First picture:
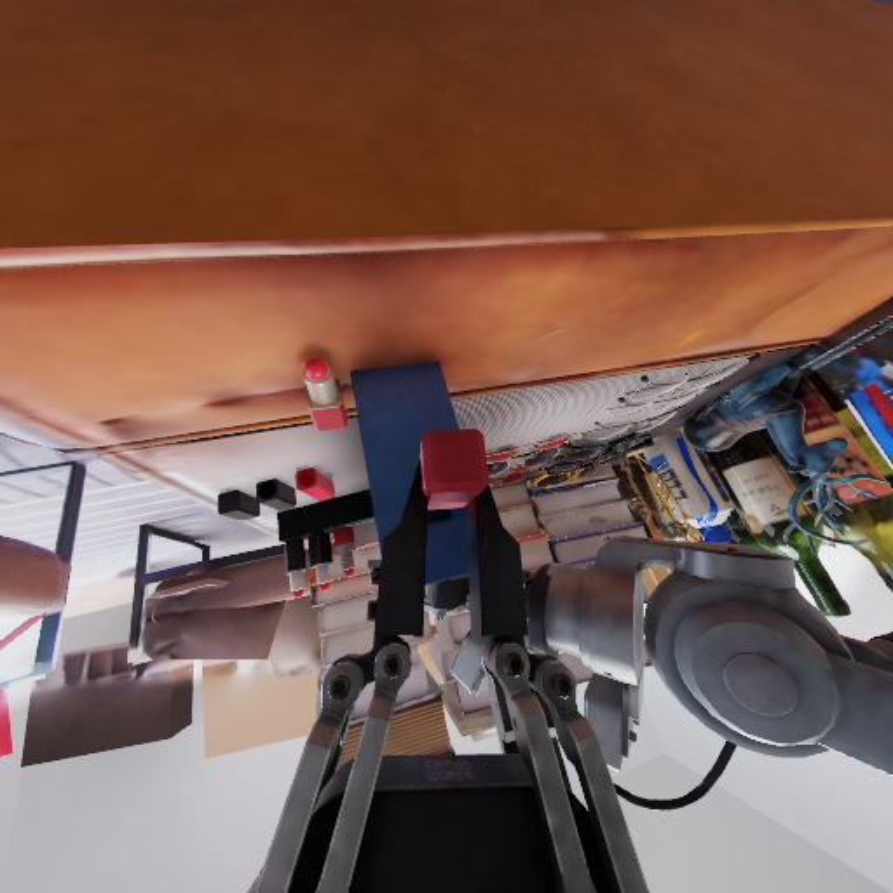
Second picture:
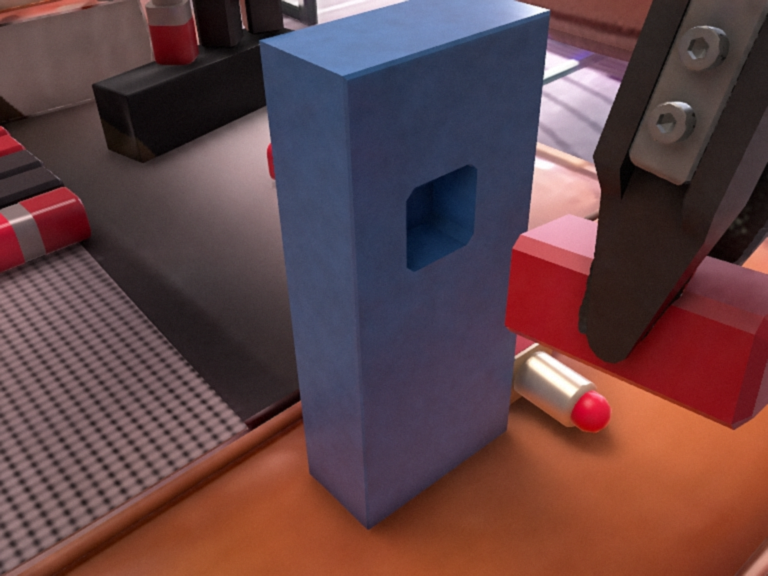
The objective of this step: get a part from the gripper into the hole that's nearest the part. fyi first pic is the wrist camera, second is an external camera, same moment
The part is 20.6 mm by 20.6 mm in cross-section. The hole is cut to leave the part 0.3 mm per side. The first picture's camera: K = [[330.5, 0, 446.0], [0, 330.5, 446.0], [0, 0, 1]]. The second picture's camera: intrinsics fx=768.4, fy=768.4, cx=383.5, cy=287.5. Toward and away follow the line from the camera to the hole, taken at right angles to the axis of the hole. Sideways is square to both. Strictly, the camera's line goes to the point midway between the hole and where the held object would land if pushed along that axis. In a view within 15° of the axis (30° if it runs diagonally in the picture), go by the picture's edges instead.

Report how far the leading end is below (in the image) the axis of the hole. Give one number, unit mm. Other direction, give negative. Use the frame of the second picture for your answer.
0.2

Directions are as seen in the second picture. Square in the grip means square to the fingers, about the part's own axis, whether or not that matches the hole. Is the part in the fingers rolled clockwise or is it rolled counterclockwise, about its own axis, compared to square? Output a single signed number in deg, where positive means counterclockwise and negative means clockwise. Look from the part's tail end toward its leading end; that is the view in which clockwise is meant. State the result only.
7

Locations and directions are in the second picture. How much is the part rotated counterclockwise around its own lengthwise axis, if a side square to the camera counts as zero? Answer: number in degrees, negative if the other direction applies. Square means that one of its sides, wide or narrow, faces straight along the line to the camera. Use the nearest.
28

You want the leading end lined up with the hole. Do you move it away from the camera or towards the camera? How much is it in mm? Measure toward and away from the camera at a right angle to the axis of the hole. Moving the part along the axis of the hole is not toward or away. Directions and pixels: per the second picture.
Away, 0.4 mm

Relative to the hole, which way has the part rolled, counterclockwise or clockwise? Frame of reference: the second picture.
Clockwise

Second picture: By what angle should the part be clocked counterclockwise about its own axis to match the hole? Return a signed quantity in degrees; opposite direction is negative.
8
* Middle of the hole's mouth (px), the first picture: (434, 501)
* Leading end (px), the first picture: (442, 485)
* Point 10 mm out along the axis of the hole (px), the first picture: (436, 496)
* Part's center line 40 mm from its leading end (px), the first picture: (453, 463)
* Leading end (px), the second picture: (539, 272)
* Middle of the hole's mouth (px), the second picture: (442, 218)
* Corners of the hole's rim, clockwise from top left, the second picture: (406, 191), (478, 160), (473, 241), (406, 276)
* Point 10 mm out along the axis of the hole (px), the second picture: (474, 236)
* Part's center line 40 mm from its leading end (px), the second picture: (741, 347)
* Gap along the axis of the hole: 28.2 mm
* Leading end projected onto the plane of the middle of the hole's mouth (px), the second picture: (440, 218)
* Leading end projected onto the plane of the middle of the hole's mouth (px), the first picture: (434, 501)
